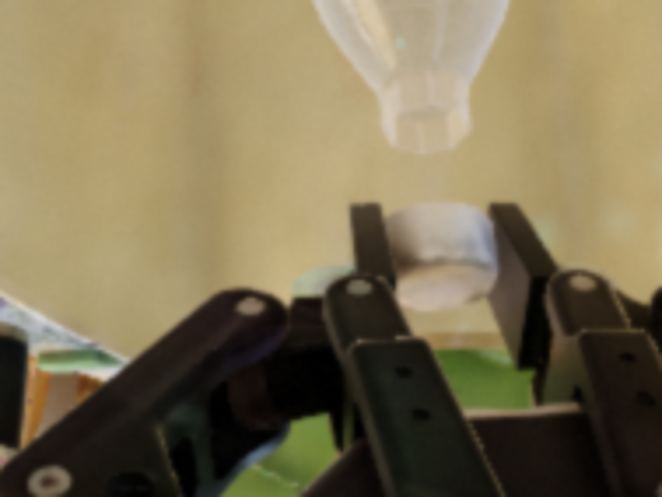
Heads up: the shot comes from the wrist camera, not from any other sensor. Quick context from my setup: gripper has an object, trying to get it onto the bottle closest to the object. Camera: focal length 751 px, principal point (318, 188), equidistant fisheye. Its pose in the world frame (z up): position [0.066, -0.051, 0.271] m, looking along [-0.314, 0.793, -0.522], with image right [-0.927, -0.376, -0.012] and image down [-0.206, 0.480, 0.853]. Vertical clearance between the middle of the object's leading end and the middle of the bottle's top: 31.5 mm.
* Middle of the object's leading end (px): (433, 231)
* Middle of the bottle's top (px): (426, 129)
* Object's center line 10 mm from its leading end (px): (436, 270)
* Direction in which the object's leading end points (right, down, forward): [0.00, -0.84, 0.54]
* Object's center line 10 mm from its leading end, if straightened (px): (435, 271)
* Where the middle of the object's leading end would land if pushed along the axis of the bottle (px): (424, 120)
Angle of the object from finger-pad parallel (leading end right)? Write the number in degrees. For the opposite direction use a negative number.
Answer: 0.2
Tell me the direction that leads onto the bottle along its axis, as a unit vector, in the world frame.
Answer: [0.00, 0.00, -1.00]
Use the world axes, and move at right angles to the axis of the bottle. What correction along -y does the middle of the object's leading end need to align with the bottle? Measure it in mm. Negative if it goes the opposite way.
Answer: -3
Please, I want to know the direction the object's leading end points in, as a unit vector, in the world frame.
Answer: [0.01, 0.03, -1.00]
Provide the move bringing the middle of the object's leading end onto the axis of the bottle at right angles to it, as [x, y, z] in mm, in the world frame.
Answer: [-2.2, 3.0, 0.0]
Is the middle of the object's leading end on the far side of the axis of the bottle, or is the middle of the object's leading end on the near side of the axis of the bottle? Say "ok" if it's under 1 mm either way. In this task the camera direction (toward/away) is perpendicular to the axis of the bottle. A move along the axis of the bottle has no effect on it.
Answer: Near side
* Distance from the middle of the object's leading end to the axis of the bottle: 4 mm
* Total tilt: 1.7 degrees
